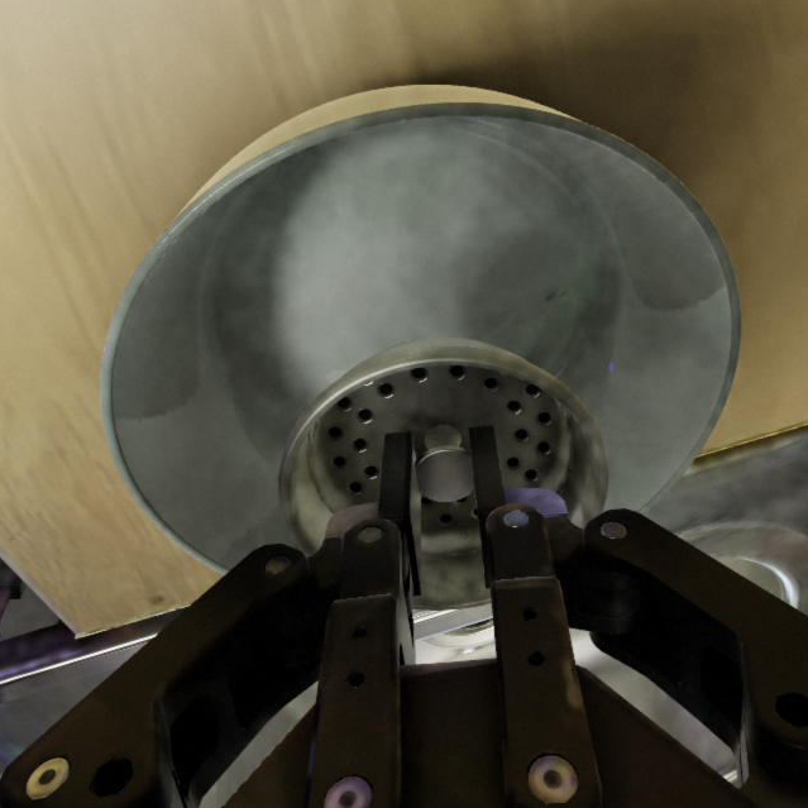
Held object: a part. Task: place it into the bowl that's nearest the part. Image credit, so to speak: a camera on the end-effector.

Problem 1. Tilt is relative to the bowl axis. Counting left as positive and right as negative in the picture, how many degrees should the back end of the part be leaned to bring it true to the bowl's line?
-6.1°
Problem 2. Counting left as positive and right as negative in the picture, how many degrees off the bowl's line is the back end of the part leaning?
6.1°
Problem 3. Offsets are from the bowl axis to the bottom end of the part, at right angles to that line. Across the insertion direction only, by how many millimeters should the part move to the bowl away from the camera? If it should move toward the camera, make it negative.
-1 mm
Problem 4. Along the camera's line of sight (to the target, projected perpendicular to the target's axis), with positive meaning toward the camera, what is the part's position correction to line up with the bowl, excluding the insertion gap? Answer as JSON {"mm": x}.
{"mm": 1}
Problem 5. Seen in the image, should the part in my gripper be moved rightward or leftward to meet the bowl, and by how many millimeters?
Rightward, 2 mm
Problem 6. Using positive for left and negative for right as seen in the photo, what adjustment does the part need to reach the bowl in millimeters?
-2 mm
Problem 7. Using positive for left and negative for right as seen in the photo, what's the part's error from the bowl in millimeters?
+2 mm
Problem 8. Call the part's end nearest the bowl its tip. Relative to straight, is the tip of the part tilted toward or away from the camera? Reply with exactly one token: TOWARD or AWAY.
AWAY
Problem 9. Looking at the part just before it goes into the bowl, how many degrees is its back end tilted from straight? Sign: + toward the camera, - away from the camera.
+8.2°
